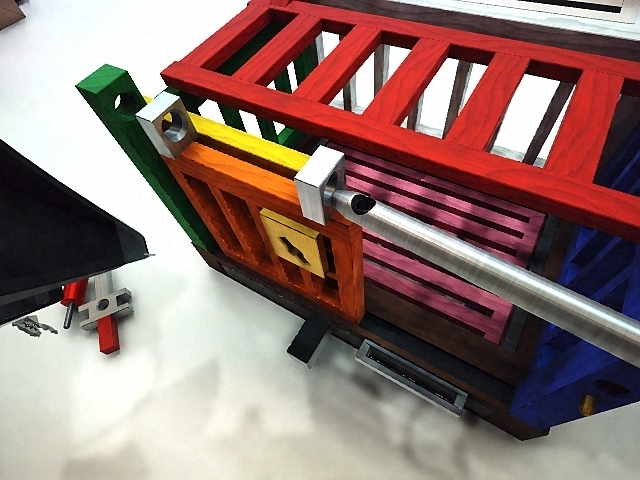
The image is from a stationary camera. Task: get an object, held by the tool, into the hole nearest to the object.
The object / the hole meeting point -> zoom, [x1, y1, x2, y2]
[290, 130, 410, 250]
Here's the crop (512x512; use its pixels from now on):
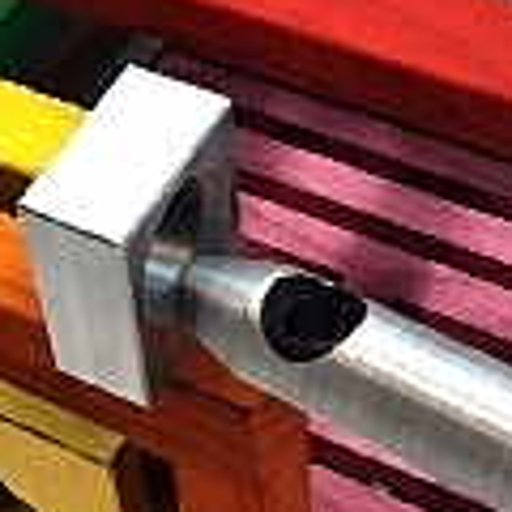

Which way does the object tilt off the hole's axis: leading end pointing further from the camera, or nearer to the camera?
further

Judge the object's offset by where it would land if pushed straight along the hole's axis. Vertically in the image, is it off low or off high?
Low

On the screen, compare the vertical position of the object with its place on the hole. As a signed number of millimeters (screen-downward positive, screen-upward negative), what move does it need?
-2 mm
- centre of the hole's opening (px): [186, 244]
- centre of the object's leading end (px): [191, 285]
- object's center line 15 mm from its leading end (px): [384, 379]
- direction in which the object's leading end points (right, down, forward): [-0.78, -0.44, 0.45]
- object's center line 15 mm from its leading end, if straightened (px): [397, 367]
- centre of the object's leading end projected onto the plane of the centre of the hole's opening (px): [174, 279]
